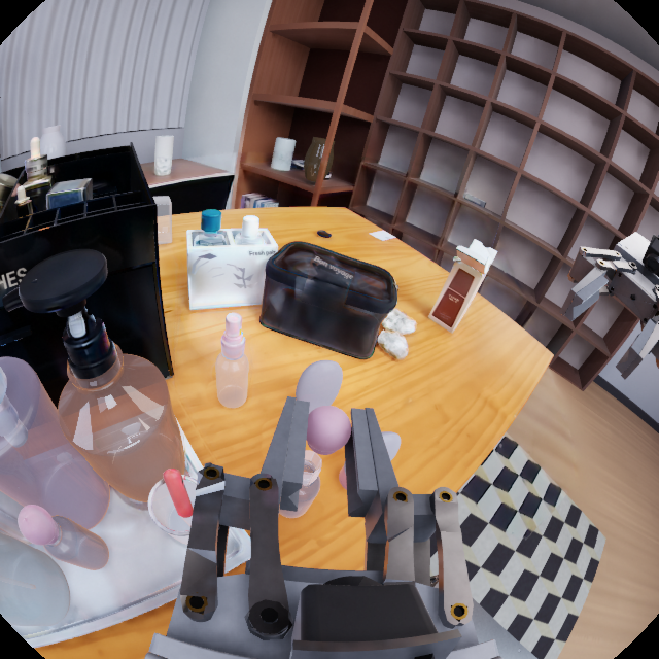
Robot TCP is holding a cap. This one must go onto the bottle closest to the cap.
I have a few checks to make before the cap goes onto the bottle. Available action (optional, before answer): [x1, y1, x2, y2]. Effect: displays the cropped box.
[240, 400, 350, 510]
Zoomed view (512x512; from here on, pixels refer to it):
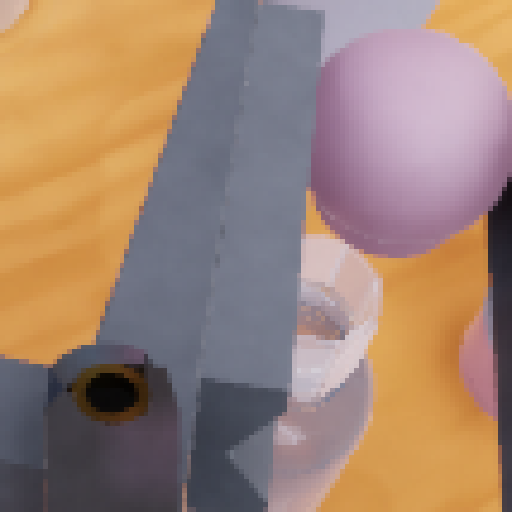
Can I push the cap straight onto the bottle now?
Not yet. Tilt the cap's upper end 3.1° right and 2.5° away from the camera, pivoting on its lower end. Shift the cap 3 mm left and 2 mm towards the camera. Then guide it straight on.
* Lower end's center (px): [389, 189]
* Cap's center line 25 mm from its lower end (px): [424, 81]
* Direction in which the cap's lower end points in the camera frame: [-0.17, 0.75, 0.64]
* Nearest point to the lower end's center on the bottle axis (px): [361, 191]
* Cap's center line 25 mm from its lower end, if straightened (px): [439, 78]
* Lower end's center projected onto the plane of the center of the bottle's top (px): [344, 286]
